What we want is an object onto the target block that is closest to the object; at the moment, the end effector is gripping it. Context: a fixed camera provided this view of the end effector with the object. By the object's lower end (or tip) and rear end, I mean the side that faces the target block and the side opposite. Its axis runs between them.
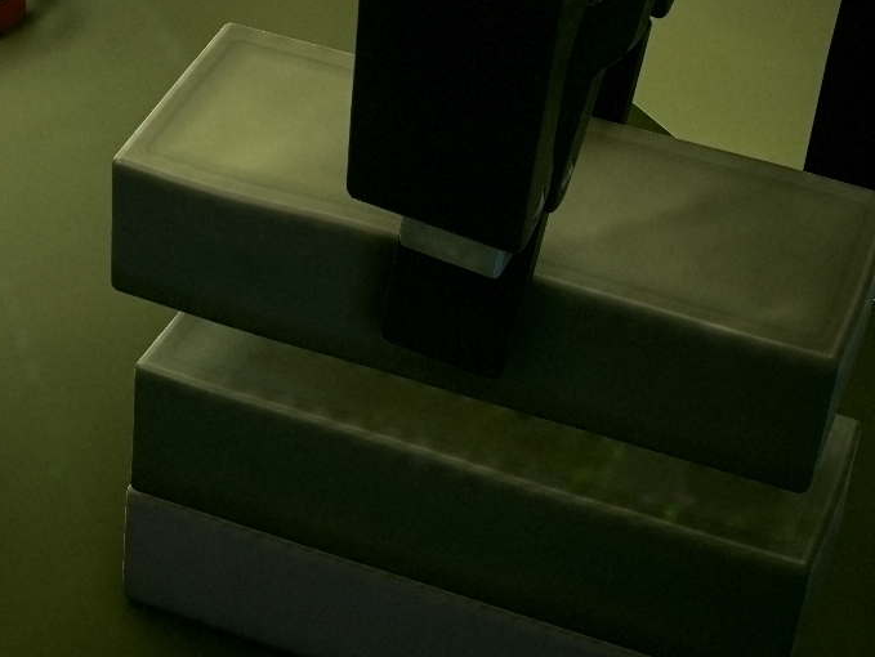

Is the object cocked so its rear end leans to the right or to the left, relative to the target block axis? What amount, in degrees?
Left, 1°
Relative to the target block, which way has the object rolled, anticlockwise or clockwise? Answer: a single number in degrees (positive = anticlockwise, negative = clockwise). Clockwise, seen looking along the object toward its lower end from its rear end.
+1
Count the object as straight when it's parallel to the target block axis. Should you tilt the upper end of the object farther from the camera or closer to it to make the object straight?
farther
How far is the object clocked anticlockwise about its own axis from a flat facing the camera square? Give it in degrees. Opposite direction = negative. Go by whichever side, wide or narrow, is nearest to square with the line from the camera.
-14
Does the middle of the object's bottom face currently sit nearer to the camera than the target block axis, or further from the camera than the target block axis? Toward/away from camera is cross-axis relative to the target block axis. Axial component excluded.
Nearer
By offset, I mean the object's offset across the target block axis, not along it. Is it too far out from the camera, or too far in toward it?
Too far in toward the camera, 3 mm.
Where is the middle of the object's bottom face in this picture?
[491, 311]
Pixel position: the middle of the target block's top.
[503, 391]
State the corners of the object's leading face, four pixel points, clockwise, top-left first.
[224, 149], [867, 326], [805, 502], [108, 296]
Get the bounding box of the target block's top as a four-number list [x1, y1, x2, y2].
[130, 239, 868, 571]
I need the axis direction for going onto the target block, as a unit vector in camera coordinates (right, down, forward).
[-0.10, 0.83, 0.55]
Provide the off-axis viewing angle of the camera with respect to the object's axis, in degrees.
52°
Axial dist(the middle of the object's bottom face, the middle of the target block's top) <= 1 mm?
No
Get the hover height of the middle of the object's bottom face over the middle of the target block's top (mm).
18 mm
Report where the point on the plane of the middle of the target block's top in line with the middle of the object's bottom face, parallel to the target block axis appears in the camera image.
[479, 396]
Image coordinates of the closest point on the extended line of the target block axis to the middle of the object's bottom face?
[516, 306]
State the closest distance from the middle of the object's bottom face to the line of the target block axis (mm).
5 mm
